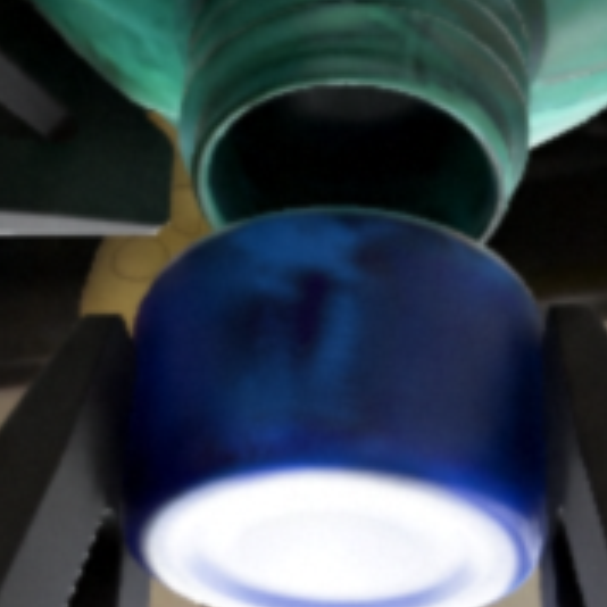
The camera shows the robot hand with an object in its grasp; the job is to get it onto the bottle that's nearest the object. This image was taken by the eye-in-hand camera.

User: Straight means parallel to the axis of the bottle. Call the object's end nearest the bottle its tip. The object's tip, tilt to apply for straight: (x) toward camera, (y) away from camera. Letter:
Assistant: x
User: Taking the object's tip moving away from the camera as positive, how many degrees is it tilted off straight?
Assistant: 2°
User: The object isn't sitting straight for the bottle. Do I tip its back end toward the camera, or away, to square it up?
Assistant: Away
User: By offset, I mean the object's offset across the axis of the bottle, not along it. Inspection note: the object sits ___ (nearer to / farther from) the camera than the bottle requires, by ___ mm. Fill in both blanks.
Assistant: Farther from, 7 mm
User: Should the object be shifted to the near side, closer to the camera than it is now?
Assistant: Yes
